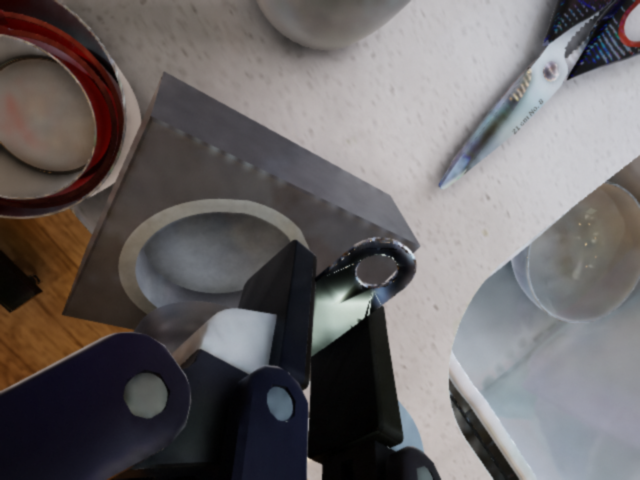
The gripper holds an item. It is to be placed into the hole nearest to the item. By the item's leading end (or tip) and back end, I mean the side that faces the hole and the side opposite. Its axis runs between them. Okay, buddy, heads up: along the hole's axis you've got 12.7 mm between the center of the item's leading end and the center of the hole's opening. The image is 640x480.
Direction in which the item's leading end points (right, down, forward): [0.02, -0.59, 0.81]
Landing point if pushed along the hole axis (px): (208, 321)
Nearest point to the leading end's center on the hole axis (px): (222, 301)
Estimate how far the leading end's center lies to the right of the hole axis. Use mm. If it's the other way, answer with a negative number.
-4.8
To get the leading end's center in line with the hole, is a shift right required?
Yes
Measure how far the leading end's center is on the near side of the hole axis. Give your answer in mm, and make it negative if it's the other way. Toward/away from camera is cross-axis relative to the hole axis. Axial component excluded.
-25.7
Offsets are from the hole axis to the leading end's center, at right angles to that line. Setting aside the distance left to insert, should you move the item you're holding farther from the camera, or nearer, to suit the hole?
Nearer
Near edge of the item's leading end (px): (207, 299)
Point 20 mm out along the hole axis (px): (222, 319)
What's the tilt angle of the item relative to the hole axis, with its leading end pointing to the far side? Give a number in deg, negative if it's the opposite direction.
2.8
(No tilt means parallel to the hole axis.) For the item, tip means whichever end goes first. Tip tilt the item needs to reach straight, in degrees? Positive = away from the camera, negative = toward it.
-2.8°
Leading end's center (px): (207, 348)
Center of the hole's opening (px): (221, 274)
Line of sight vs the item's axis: 53.8°
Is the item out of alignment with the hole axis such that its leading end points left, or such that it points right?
Right
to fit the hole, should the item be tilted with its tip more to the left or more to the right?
left
